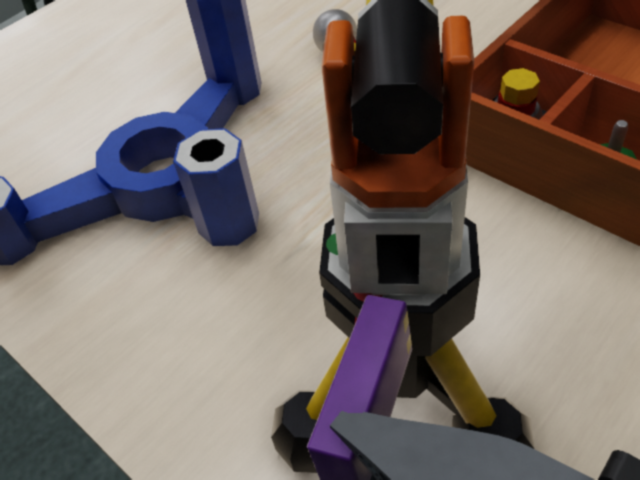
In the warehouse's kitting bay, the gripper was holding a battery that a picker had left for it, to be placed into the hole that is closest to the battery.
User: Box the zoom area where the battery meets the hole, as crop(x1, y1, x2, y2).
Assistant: crop(200, 100, 580, 480)
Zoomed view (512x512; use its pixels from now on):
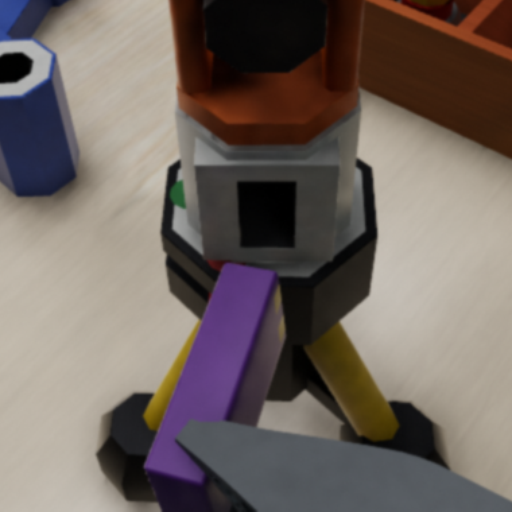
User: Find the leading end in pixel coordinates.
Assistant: (256, 298)
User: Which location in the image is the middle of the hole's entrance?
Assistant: (266, 216)
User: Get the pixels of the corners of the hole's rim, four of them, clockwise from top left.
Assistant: (236, 180), (296, 180), (295, 249), (239, 248)
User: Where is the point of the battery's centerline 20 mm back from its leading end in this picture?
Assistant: (229, 375)
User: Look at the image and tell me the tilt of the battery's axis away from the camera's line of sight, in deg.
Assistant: 57.1
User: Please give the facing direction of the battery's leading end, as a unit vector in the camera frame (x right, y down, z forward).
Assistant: [0.35, -0.72, 0.60]
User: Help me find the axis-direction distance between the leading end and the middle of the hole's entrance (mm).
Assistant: 22.7
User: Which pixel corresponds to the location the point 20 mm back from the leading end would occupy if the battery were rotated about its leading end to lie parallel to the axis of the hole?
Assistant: (255, 380)
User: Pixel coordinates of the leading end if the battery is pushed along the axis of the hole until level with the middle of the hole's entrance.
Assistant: (258, 216)
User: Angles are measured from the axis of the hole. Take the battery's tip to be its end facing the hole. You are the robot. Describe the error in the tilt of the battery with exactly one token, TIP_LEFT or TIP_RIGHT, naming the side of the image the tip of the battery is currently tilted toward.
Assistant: TIP_RIGHT
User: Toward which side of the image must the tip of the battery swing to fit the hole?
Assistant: Left
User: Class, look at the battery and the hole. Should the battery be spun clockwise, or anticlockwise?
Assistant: clockwise
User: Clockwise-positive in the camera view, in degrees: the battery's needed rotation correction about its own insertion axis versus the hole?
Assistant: 4.9°
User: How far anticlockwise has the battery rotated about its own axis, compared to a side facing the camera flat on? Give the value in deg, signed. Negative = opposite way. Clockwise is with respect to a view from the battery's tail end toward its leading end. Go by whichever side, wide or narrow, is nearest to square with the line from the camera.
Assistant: 16.7
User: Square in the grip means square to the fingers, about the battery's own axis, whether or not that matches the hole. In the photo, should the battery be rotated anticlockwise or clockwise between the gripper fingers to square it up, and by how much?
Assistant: It should be rotated 5.3° clockwise between the fingers.
